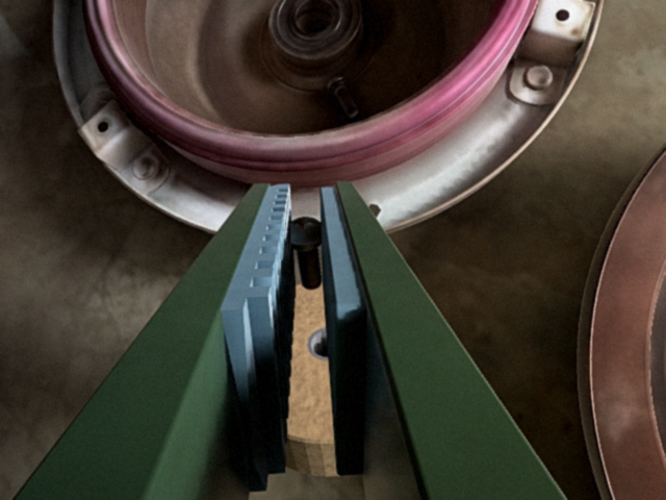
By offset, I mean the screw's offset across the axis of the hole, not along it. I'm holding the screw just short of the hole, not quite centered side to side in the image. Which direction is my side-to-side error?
Leftward.
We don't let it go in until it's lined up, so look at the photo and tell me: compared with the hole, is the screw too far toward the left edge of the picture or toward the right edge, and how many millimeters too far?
Toward the left edge, 2.0 mm
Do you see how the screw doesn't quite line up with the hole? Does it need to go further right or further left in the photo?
It needs to go further right.
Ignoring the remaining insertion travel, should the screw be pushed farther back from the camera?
No.
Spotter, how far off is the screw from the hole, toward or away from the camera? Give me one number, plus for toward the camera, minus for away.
-8.0 mm
